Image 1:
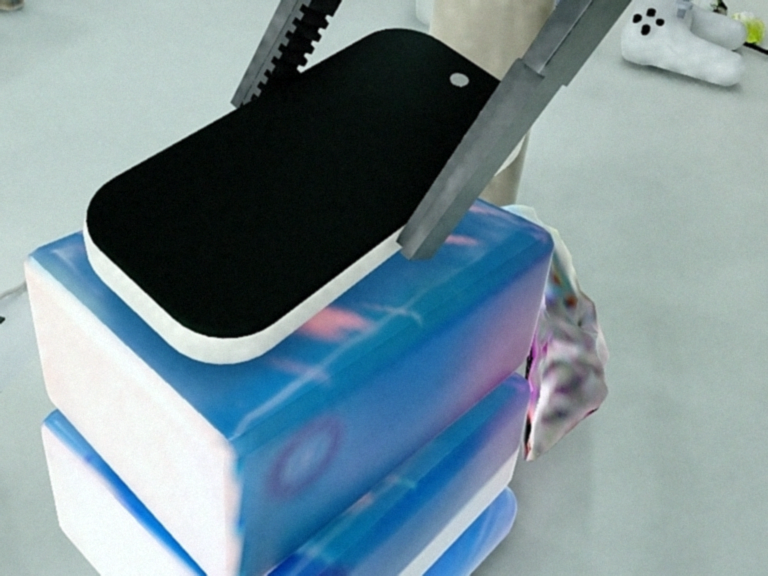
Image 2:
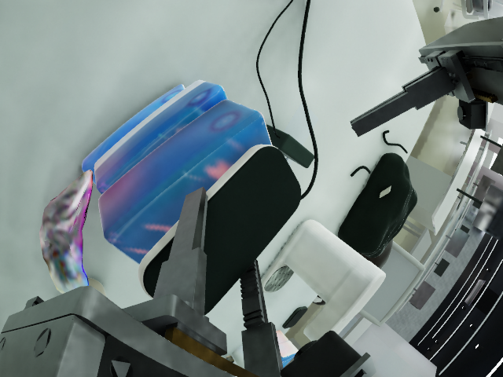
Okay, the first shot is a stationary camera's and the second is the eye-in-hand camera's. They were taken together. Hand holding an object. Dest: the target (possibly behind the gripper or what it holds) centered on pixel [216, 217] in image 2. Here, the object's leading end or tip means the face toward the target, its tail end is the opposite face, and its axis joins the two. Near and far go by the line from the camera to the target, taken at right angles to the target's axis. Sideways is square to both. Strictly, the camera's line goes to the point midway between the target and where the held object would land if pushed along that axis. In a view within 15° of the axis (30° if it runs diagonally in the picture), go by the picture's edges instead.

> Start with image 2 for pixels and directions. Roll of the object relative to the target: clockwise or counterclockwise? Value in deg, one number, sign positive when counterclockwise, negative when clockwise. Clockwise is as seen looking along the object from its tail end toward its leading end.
0
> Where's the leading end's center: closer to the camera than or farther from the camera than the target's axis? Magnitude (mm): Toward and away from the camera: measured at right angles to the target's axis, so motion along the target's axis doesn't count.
closer, 8 mm
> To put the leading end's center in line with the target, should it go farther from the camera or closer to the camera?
farther
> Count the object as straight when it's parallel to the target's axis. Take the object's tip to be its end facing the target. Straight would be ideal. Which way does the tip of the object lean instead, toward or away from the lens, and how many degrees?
Away from the lens, 14°
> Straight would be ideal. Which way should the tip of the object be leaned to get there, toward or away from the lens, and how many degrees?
Toward the lens, 14°
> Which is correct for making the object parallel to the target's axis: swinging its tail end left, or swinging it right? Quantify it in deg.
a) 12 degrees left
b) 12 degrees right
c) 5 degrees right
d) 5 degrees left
a
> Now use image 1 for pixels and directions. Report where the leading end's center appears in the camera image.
(324, 189)
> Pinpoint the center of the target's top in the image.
(298, 242)
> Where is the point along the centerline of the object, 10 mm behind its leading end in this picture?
(327, 163)
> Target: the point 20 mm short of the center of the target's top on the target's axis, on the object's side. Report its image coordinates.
(301, 182)
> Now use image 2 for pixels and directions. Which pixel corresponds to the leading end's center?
(223, 229)
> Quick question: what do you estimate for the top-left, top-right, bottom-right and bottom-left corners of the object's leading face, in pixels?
(261, 135), (295, 193), (188, 317), (126, 274)
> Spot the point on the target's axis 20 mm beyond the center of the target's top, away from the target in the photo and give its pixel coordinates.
(229, 233)
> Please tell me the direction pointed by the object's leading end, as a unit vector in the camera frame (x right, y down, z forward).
[-0.59, -0.16, 0.79]
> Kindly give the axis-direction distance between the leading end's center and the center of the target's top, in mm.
20 mm
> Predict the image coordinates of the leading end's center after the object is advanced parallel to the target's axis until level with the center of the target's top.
(210, 213)
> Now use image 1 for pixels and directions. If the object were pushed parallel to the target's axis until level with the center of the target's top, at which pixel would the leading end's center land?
(320, 251)
